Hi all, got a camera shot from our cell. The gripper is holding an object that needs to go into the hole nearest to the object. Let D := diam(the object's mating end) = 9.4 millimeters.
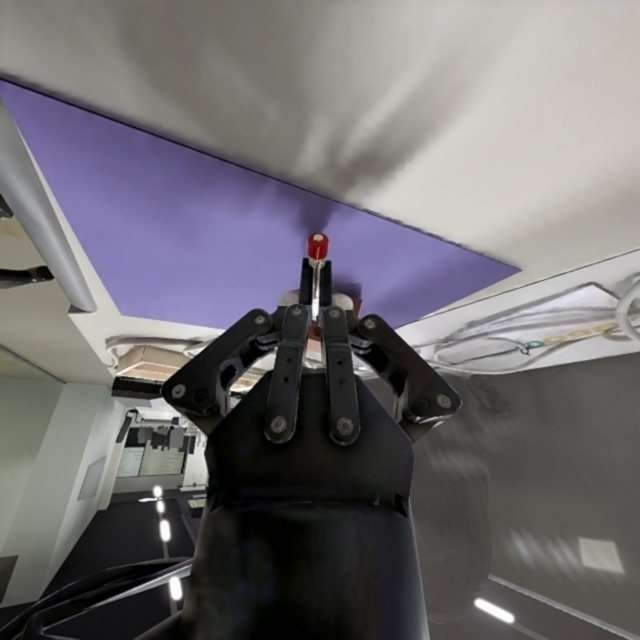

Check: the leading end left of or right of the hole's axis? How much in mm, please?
left, 1.5 mm
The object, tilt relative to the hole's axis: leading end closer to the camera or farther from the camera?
closer
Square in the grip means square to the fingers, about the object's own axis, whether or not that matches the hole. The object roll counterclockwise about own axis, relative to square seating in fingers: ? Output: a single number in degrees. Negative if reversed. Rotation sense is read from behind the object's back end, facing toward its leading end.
-17
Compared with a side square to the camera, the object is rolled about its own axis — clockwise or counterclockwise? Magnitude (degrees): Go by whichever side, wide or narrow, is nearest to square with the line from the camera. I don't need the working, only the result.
clockwise, 17 degrees
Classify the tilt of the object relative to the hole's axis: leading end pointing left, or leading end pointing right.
left
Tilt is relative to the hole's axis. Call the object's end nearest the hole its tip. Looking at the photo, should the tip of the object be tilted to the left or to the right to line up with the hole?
To the right.
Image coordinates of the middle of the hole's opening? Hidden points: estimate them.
(318, 331)
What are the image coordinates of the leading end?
(314, 319)
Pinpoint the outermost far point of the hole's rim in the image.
(317, 325)
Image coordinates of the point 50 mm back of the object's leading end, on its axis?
(316, 276)
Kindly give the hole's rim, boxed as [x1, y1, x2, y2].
[312, 325, 324, 336]
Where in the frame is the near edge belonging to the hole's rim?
(319, 336)
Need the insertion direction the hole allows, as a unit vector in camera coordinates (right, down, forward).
[0.07, 0.39, 0.92]
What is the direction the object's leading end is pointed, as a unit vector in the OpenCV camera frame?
[-0.05, 0.55, 0.83]
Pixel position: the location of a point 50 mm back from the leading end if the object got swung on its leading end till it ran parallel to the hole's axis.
(306, 288)
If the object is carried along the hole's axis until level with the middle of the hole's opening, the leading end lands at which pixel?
(316, 331)
